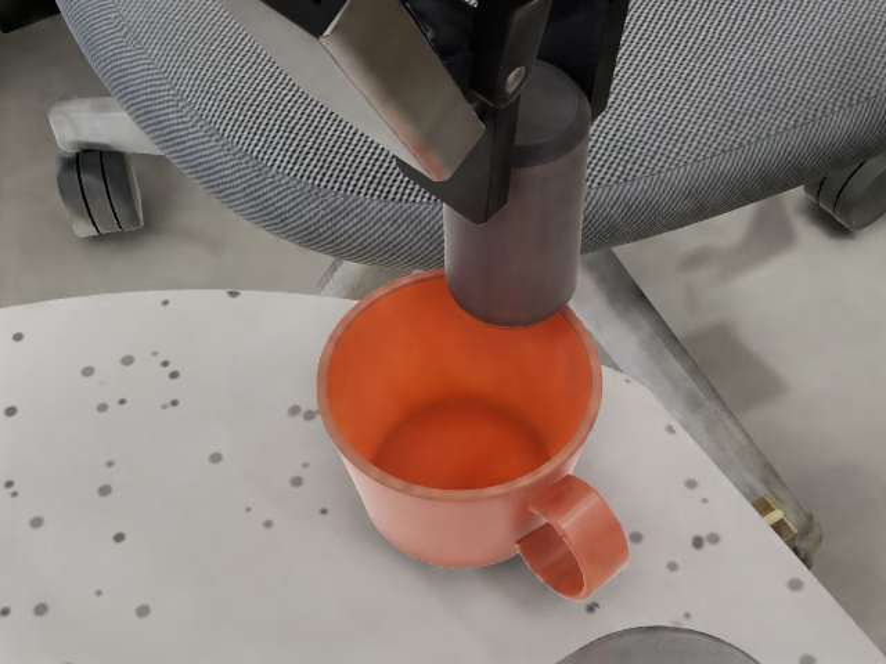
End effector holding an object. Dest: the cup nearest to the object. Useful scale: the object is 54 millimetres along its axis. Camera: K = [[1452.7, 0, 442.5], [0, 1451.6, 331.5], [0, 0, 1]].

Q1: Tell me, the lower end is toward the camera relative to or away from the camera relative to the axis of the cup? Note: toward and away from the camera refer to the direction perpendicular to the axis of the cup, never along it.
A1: away
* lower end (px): [511, 286]
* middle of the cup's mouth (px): [458, 375]
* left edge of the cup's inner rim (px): [326, 376]
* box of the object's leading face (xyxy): [452, 242, 569, 332]
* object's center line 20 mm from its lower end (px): [512, 223]
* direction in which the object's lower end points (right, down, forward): [0.02, 0.61, 0.79]
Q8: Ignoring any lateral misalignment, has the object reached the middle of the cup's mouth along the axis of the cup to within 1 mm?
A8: yes
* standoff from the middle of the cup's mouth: 0.1 mm
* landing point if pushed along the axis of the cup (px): [511, 286]
